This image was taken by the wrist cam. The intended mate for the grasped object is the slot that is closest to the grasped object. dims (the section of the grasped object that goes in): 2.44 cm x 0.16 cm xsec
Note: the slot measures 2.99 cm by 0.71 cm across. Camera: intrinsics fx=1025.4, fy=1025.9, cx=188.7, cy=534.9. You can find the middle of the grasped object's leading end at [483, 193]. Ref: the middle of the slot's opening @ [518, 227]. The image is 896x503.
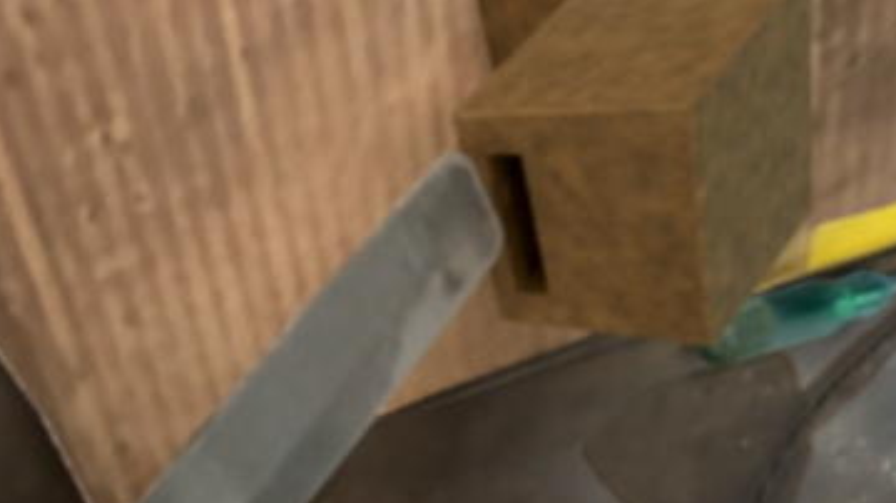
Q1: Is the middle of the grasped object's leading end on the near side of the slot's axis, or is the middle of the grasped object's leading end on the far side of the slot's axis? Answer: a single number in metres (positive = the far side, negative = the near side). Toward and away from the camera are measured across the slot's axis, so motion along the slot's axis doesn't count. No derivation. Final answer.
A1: -0.0043
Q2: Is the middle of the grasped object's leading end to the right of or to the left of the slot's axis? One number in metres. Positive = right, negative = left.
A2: -0.0089
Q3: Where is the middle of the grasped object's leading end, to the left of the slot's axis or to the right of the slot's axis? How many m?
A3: Left, 0.0089 m
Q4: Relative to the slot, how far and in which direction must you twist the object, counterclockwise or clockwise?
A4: Twist it 8° clockwise.
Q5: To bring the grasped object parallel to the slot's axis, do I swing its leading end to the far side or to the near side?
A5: Far side
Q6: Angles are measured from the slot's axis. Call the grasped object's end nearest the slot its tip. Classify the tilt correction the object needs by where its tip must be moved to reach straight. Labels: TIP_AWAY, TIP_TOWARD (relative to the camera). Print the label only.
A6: TIP_AWAY
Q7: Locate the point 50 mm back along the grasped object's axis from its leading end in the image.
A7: [321, 390]
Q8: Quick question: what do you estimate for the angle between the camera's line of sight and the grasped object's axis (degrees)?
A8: 51°
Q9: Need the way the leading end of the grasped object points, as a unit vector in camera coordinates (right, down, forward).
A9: [0.62, -0.74, 0.25]
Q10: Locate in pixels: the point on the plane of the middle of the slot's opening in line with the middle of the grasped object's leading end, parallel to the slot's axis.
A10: [495, 180]
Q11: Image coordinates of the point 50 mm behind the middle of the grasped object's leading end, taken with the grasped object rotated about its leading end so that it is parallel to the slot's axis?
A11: [319, 367]
